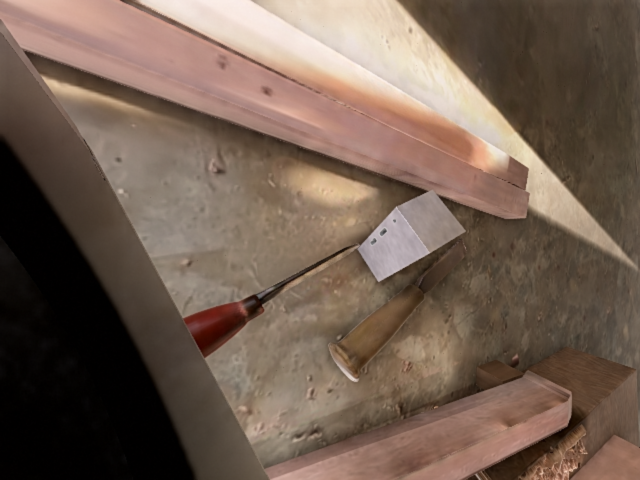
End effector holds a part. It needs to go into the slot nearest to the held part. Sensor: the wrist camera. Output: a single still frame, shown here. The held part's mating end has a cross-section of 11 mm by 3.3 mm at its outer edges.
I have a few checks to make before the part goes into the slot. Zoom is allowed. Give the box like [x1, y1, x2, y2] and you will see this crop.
[300, 200, 400, 300]
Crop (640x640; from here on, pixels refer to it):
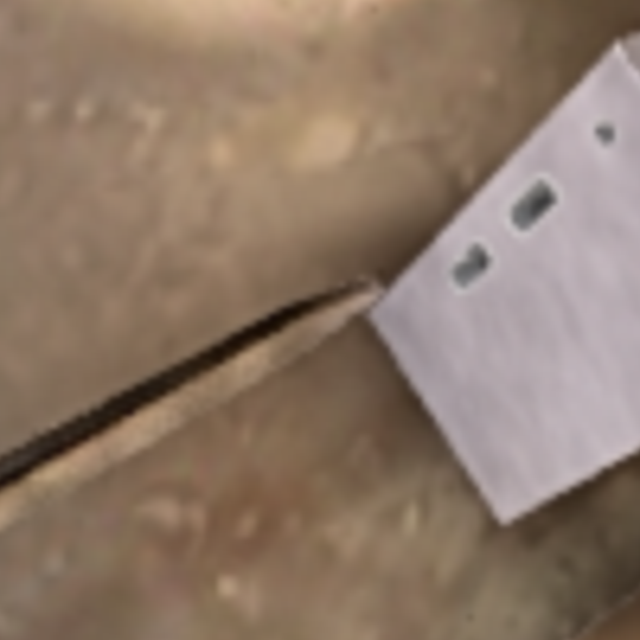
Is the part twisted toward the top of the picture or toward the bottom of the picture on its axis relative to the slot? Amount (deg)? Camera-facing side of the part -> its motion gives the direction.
Unclear from this view: somewhere between 18° up and 13° down. A closer look or another angle would help.
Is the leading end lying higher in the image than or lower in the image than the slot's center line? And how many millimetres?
0.1 mm lower
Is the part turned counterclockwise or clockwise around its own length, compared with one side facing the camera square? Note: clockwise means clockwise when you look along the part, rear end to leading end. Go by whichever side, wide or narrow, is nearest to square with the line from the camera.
counterclockwise
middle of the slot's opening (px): [531, 206]
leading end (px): [379, 284]
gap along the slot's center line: 25.8 mm
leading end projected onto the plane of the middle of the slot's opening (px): [532, 206]
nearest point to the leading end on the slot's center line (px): [378, 284]
